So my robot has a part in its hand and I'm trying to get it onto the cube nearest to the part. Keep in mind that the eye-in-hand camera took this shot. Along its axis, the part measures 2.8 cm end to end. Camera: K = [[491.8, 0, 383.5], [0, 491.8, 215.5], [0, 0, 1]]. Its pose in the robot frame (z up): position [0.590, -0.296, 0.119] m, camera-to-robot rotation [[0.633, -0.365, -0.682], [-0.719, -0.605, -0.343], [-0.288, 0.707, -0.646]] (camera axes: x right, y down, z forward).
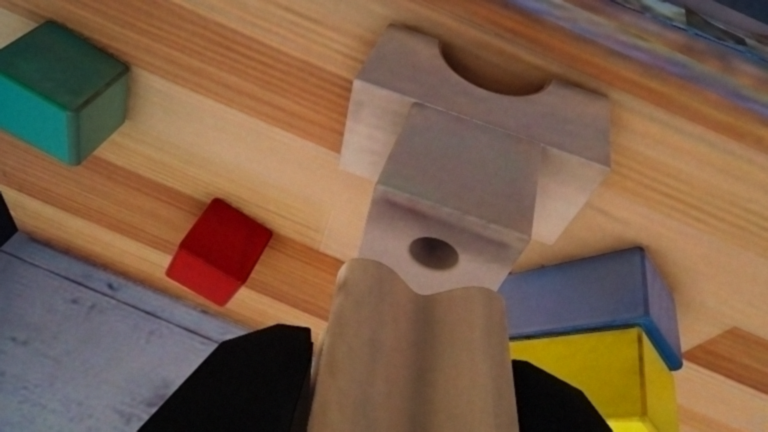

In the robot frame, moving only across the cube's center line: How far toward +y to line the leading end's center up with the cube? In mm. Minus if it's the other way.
-9.0

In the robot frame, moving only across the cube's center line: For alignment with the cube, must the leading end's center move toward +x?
No

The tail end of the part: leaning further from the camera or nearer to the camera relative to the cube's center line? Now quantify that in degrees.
6° nearer

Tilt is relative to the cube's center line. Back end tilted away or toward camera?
toward

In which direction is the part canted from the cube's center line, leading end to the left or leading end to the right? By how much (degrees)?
11° left

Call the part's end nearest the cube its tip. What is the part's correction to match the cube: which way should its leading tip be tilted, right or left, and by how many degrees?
Right, 11 degrees

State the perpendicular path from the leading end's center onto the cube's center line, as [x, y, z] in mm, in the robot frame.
[-10.7, -9.0, 0.0]

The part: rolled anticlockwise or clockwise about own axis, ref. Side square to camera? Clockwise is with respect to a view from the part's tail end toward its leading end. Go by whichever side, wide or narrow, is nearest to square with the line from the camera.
Clockwise

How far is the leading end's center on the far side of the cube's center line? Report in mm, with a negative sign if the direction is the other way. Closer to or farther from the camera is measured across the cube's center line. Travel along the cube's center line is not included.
-13.9

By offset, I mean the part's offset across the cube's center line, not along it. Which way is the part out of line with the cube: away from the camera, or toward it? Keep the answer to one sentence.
It is out of line toward the camera.

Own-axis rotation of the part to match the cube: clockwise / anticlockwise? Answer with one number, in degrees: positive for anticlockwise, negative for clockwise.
3

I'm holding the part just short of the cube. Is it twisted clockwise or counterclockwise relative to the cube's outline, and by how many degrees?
Clockwise, 3 degrees.

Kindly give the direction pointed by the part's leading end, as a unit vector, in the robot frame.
[-0.19, 0.10, -0.98]

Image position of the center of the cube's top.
(432, 258)

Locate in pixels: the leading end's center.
(406, 321)

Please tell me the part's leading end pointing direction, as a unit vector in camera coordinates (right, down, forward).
[0.09, -0.68, 0.72]

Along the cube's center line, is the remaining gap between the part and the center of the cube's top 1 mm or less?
No

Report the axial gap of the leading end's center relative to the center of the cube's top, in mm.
23.7

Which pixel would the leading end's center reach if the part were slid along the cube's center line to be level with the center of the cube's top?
(440, 211)

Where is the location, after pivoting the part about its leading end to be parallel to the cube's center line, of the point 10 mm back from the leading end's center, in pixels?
(387, 383)
